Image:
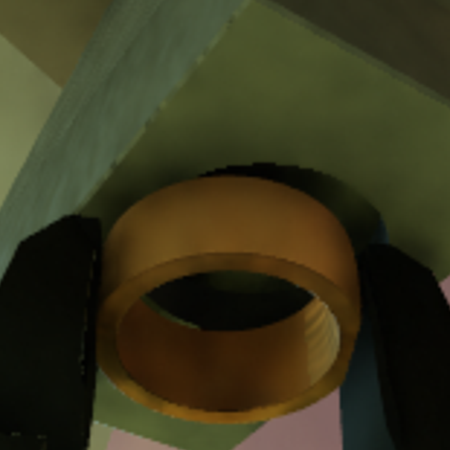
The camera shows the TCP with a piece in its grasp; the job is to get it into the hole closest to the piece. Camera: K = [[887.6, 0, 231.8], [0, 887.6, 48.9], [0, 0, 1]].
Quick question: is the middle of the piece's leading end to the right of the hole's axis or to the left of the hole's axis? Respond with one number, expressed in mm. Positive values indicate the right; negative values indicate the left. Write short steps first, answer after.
Leading end at (227, 266), hole at (259, 257)
Gap along the axis ≈ 1.9 mm
Pushed straight in, it lands at (227, 256)
Its miss has a component of 31.8 px to the left
Scale that way ≈ 6.22 px/mm
Offset = 31.8 / 6.22 = 5.1 mm
Answer: -5.1
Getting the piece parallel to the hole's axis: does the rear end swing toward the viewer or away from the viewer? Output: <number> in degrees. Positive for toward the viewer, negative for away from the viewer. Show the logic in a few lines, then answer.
If it were straight, the piece would be seen about 51° from end-on
It's seen about 49° from end-on
Its rear end leans 51 - 49 = 2° toward the viewer, so its leading end points away from the viewer
Answer: -2
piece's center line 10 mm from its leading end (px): (228, 318)
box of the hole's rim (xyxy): [129, 163, 389, 335]
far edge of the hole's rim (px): (260, 335)
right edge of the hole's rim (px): (389, 253)
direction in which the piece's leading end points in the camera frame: [-0.01, -0.58, 0.82]
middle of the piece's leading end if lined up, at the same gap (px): (259, 266)
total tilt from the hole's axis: 2°
